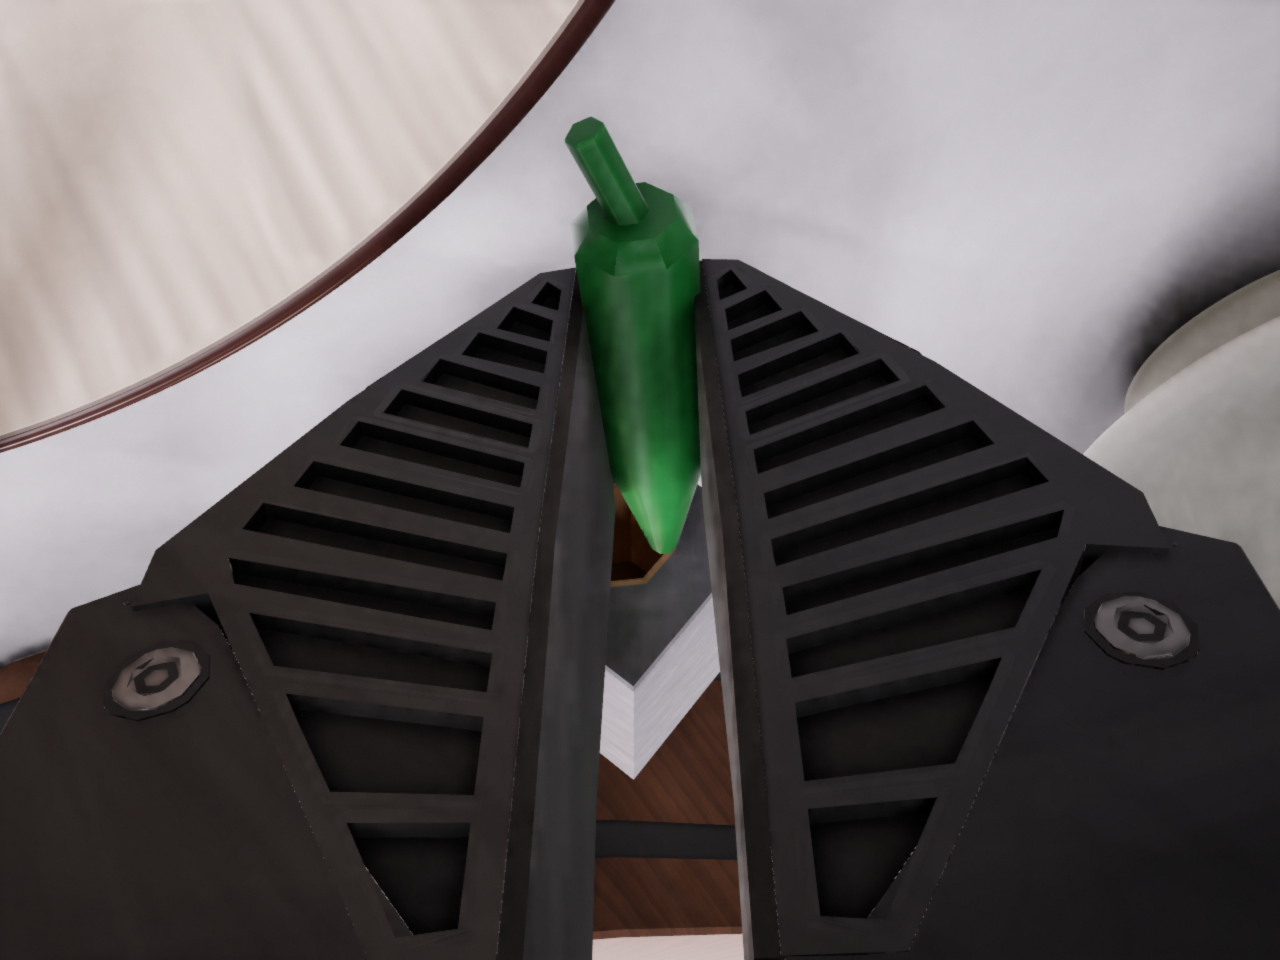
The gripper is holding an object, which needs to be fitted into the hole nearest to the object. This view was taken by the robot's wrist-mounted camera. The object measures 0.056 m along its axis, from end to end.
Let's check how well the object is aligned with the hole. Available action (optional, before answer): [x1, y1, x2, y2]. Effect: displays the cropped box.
[470, 290, 880, 700]
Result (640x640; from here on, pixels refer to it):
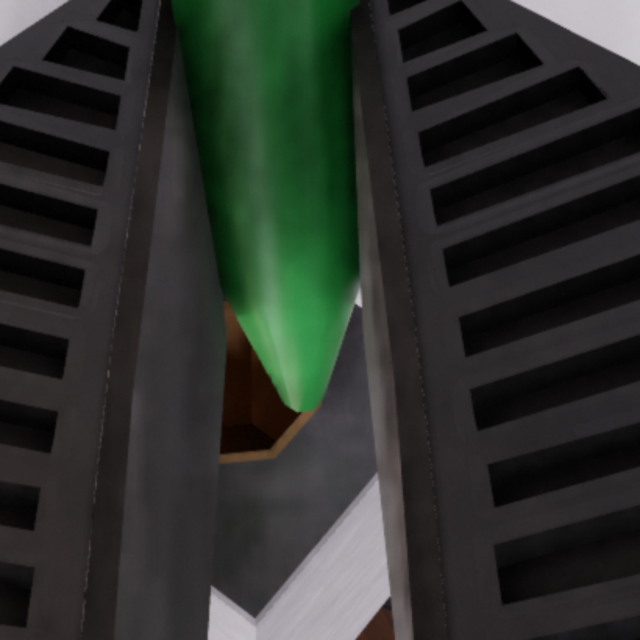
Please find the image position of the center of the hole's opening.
(227,379)
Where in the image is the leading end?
(303,397)
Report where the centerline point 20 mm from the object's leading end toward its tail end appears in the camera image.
(286,225)
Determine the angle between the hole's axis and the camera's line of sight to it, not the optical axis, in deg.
28
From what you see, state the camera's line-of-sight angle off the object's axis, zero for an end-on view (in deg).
34
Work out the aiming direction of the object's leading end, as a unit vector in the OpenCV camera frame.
[0.07, 0.60, 0.80]
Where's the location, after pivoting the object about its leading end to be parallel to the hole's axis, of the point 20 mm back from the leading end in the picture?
(311,252)
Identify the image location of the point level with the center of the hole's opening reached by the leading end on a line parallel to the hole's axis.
(301,420)
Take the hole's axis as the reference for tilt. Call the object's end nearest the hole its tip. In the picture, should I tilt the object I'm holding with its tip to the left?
Yes
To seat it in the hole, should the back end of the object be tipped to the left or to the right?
right
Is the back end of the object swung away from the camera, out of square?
Yes
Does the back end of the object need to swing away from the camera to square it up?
No
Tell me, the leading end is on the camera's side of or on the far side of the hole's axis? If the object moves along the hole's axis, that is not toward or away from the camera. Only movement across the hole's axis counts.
camera's side
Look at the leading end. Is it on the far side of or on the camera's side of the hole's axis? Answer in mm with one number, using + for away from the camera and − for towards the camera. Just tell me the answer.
-3
